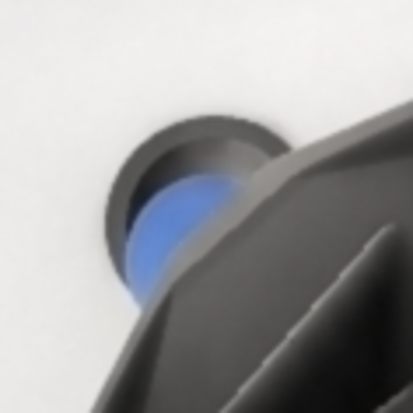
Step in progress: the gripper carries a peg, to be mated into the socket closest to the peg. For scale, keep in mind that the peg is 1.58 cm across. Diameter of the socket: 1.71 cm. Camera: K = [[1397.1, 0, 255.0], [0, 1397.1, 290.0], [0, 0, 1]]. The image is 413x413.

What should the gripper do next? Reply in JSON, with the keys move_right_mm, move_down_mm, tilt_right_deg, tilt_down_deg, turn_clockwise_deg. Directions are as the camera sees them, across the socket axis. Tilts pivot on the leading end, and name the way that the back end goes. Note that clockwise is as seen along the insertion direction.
{"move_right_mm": 1.4, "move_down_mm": -1.7, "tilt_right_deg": -11, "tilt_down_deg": 4, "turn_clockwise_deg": 0}
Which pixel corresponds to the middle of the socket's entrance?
x=214, y=224
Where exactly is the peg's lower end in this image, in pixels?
x=206, y=258
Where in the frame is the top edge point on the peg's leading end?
x=204, y=173
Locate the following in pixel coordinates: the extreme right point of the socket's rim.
x=301, y=221
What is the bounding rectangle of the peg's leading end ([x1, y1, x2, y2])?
[123, 173, 286, 341]
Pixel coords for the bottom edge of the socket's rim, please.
x=214, y=309
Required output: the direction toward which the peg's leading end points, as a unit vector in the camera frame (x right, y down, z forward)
[-0.32, -0.18, 0.93]
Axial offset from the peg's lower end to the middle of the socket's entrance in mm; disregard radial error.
Can't tell exactly from nearly end-on: probably 0 to 13 mm. A look from the side would settle it.
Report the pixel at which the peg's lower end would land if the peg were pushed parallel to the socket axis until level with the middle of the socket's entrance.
x=199, y=242
